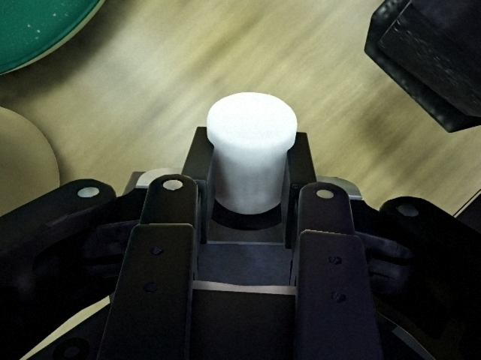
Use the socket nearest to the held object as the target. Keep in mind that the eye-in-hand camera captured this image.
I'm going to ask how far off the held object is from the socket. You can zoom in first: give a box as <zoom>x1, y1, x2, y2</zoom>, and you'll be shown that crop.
<zoom>140, 50, 380, 290</zoom>
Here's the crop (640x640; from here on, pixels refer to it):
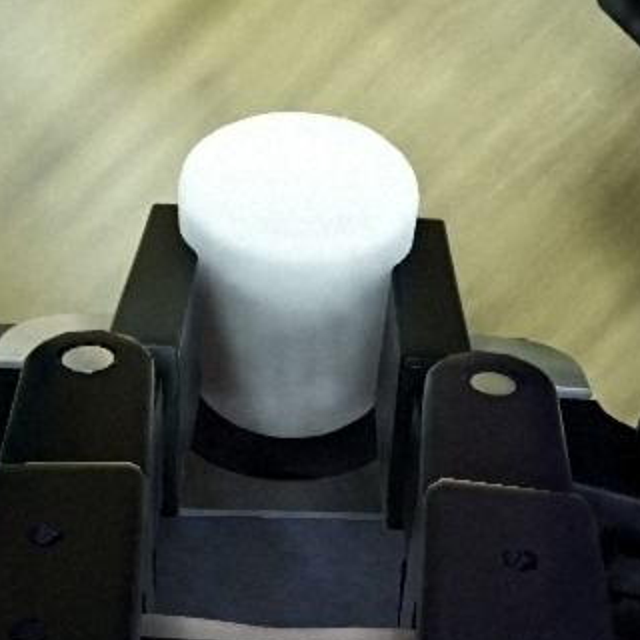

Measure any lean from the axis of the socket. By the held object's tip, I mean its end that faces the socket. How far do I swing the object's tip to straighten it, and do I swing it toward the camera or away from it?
16°, toward the camera
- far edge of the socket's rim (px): [287, 359]
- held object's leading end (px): [288, 370]
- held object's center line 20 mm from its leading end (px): [294, 255]

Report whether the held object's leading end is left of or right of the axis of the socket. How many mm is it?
0.2 mm right
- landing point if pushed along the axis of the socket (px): [287, 397]
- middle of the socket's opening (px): [284, 414]

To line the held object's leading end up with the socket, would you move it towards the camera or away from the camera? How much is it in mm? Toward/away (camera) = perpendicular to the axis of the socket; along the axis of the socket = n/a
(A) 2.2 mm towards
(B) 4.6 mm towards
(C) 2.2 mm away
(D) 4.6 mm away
B

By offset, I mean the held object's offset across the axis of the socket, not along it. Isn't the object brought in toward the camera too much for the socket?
No
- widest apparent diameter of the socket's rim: 228 px
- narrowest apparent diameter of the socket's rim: 120 px
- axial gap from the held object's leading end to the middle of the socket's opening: 4.2 mm
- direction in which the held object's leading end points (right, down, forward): [-0.02, 0.71, 0.70]
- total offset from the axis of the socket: 4.6 mm
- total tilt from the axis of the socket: 16°
